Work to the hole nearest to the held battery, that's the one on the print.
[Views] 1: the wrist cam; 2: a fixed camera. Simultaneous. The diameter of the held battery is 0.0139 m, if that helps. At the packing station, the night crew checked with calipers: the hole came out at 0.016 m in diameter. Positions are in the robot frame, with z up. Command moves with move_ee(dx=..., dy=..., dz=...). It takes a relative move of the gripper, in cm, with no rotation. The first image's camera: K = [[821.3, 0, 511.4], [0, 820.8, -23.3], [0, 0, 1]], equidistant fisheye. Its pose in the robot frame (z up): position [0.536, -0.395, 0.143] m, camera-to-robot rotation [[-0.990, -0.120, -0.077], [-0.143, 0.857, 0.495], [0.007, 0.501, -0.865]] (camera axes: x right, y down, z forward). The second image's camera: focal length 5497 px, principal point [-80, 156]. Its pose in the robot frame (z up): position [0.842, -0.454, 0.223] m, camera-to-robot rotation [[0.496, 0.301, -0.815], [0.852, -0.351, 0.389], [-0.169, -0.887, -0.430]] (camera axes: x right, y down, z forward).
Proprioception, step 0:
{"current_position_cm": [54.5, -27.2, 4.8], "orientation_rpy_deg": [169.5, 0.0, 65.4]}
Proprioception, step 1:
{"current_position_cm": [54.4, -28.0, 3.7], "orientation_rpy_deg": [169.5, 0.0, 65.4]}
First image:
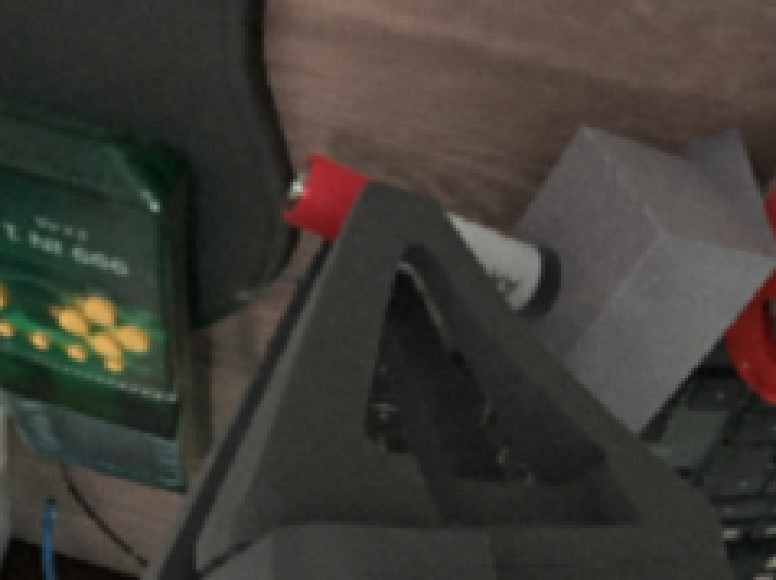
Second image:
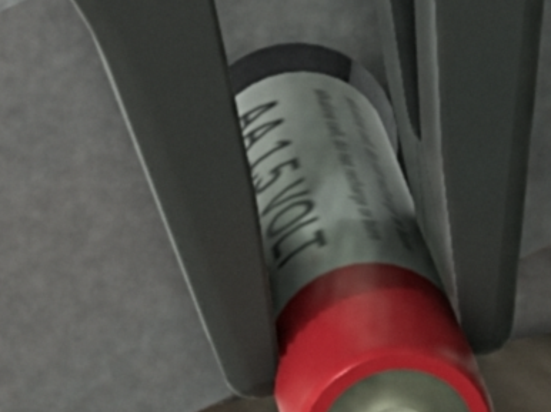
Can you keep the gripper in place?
move_ee(dx=0.0, dy=0.0, dz=0.0)
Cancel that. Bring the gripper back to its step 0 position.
move_ee(dx=0.1, dy=0.8, dz=1.1)
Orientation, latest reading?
[169.5, 0.0, 65.4]
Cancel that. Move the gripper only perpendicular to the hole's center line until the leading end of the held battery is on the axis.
move_ee(dx=0.0, dy=0.0, dz=0.0)
